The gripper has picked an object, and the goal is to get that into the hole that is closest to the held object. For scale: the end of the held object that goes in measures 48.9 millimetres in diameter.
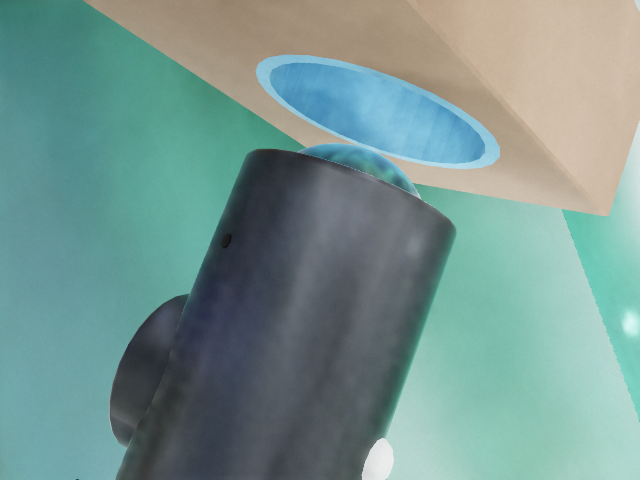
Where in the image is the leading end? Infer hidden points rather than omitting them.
[367, 152]
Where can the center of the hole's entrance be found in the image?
[375, 118]
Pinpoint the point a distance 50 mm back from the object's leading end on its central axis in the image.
[285, 367]
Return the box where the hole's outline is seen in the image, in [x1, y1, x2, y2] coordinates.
[270, 62, 485, 163]
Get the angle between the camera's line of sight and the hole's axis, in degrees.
73°
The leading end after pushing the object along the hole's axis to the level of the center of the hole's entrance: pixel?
[384, 106]
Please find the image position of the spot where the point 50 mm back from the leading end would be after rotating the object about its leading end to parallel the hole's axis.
[288, 367]
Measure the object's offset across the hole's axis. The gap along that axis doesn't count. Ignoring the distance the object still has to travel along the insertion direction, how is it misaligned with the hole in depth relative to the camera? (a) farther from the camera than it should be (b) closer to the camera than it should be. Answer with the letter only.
b
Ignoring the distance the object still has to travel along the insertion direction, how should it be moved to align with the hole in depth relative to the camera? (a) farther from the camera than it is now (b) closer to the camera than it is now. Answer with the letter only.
a
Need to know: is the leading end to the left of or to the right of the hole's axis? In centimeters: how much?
Right, 0.10 cm
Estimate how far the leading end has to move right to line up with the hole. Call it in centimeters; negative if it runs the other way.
-0.10
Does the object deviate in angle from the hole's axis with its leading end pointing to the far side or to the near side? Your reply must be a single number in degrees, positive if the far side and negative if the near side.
+2
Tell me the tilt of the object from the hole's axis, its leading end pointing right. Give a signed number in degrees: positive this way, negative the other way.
+1
